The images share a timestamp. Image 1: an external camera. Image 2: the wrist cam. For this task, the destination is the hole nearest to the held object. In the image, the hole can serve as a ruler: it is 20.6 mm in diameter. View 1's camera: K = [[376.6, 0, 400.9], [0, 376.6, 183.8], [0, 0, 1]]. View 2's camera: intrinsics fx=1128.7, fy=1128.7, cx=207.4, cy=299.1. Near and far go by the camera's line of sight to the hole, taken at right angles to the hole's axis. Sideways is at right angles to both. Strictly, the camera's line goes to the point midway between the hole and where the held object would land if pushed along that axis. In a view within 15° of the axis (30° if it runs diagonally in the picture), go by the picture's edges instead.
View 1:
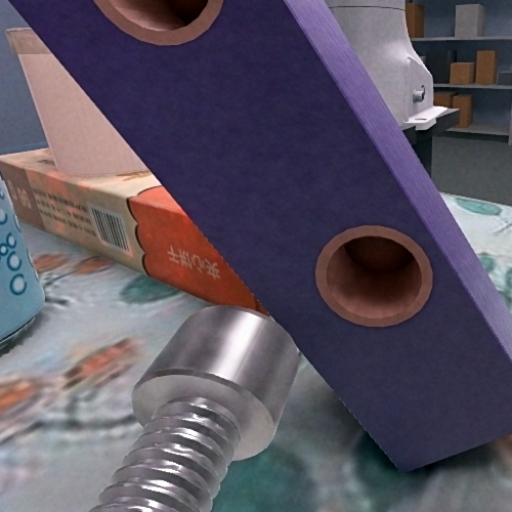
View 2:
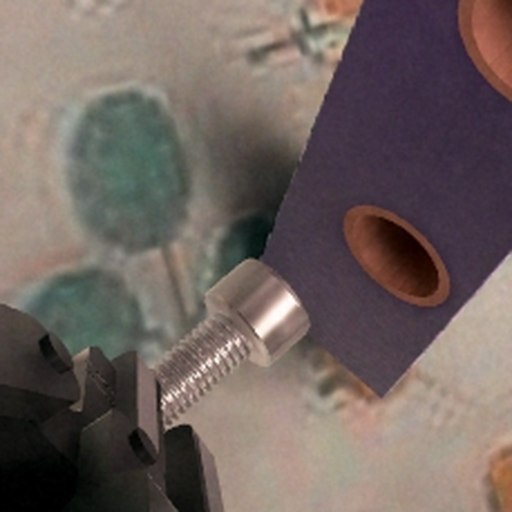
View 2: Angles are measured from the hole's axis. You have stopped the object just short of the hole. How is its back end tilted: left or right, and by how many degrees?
Left, 4.2°
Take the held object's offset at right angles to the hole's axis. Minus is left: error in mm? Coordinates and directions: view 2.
-11 mm
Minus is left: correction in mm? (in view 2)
11 mm
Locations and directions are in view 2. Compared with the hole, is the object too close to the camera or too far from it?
Too close
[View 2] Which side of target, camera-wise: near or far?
Near.
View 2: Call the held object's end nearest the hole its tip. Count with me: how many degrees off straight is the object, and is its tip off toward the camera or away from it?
5.6 degrees, toward the camera.
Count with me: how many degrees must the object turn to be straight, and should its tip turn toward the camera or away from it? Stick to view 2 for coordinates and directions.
5.6 degrees, away from the camera.
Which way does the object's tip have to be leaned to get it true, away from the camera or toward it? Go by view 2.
Away
